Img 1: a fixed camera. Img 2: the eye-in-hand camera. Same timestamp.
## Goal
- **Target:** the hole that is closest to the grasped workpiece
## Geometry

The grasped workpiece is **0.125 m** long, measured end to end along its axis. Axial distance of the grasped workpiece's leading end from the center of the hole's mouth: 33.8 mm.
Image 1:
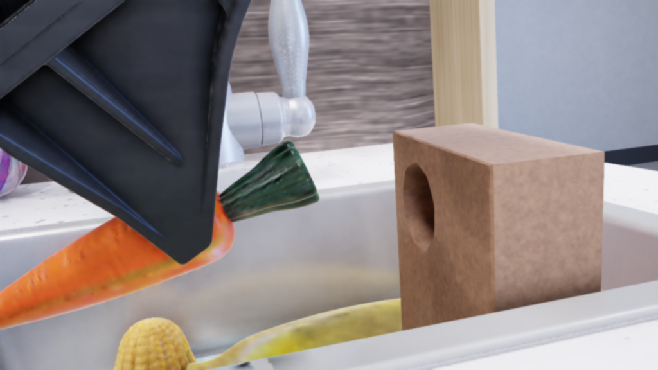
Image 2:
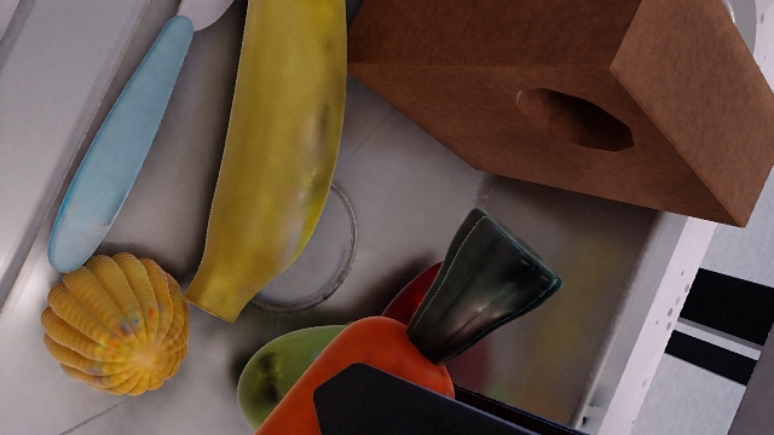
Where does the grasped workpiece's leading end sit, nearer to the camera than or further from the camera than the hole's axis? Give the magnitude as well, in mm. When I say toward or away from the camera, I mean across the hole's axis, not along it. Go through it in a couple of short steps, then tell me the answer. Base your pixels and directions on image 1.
Image 1: leading end at (307, 168), hole at (417, 206)
Image 2: leading end at (523, 240), hole at (572, 121)
Let g be the gap along the axis, d the offset away from image 1's camera, and s the offset downward in image 1
s ≈ -16.9 mm
In image 1 it looks 35.1 mm out along the axis: 0.94 g + 0.33 d + 0.01 s = 35.1
In image 2 it looks 1.5 mm across the axis (right is positive): -0.81 d - 0.59 s = 1.5
Solving: g = 33.8 mm, d = 10.5 mm
Answer: 10.5 mm further
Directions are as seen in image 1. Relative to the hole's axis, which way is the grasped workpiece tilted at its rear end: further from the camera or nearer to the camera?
further
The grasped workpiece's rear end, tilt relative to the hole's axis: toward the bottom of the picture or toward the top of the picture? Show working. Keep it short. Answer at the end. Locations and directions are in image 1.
Leading end at (307, 168)
50 mm back along its center line: (172, 231)
If it were straight, that would be at (154, 185)
The difference has a component of 47.9 px toward the bottom of the picture
At about 3.04 px/mm, that's 47.9 / 3.04 = 15.8 mm
Its rear end leans asin(15.8 / 50) = 18° that way, so its leading end points toward the top of the picture
Answer: down
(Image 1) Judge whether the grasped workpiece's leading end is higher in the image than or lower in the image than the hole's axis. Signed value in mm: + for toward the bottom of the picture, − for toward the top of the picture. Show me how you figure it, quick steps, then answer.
Leading end at (307, 168), hole at (417, 206)
Gap along the axis ≈ 33.8 mm
Pushed straight in, it lands at (401, 158)
Its miss has a component of 49.6 px toward the top of the picture
Scale that way ≈ 2.94 px/mm
Offset = 49.6 / 2.94 = 16.9 mm
Answer: -16.9
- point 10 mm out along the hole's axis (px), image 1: (389, 210)
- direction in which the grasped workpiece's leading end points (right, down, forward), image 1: [0.90, -0.42, 0.03]
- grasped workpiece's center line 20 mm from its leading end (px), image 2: (453, 311)
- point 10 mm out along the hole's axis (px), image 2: (554, 158)
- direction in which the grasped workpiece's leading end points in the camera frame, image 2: [0.68, -0.72, -0.14]
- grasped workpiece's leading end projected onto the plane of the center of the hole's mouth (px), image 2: (594, 92)
